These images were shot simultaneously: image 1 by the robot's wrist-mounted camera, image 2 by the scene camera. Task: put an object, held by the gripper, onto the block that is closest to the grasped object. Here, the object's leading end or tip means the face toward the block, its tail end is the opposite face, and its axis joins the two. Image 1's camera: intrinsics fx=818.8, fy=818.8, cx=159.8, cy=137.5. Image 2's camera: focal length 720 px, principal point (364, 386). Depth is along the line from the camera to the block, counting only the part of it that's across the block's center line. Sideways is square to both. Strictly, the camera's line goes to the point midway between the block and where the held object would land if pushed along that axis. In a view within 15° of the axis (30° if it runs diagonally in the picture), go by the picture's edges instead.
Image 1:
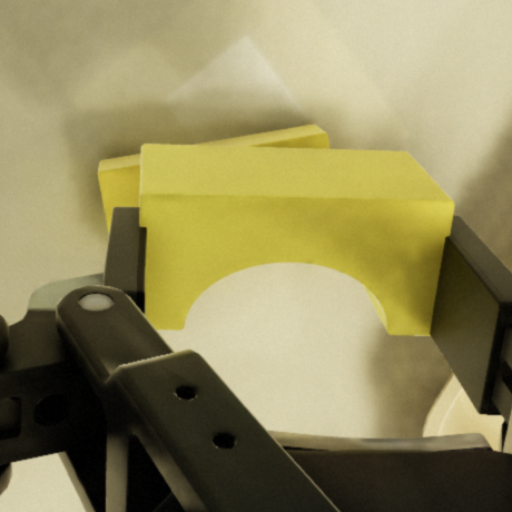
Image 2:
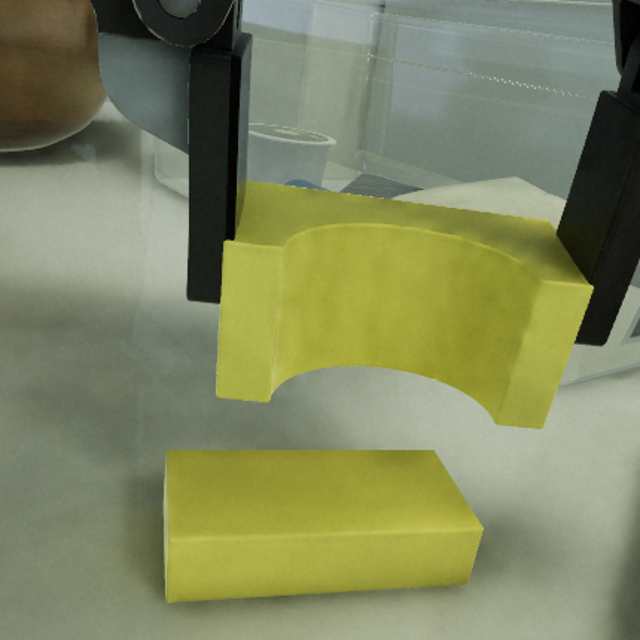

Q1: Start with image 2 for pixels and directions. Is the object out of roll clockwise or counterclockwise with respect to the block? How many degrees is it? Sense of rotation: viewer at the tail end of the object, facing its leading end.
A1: Clockwise, 11°
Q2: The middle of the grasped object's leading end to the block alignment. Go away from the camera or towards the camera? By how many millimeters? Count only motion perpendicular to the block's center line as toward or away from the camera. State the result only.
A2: Towards, 7.7 mm
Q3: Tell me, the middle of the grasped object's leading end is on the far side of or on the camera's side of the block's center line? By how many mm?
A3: Far side, 7.7 mm
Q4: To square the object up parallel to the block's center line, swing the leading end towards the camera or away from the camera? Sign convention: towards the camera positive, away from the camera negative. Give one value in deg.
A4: +8
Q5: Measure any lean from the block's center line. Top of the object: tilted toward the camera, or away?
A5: Toward
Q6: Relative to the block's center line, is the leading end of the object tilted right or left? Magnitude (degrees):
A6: 0°
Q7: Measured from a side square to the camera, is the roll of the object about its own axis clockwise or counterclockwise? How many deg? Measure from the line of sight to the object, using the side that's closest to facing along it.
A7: Counterclockwise, 9°
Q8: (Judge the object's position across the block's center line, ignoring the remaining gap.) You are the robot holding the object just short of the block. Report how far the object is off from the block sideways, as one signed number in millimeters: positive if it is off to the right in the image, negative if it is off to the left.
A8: +7.2 mm
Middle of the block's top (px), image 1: (221, 207)
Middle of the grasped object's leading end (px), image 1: (270, 207)
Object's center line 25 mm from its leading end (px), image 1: (288, 257)
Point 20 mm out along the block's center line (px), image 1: (231, 230)
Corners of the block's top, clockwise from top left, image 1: (95, 171), (329, 131), (343, 242), (116, 281)
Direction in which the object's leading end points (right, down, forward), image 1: [-0.02, -0.31, 0.95]
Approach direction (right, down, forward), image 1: [-0.04, -0.18, 0.98]
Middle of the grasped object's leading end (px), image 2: (379, 371)
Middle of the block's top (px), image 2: (321, 487)
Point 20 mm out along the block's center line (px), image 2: (336, 398)
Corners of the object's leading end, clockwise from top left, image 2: (233, 318), (510, 348), (544, 430), (215, 398)
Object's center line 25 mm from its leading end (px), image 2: (402, 252)
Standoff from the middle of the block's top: 23.7 mm
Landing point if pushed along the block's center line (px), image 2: (360, 472)
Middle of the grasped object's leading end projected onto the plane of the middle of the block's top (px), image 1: (254, 182)
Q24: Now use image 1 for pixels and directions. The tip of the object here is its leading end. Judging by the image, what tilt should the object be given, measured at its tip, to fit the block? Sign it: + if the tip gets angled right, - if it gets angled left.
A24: -5°
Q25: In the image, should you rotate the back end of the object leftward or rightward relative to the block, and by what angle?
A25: Rightward, 5°
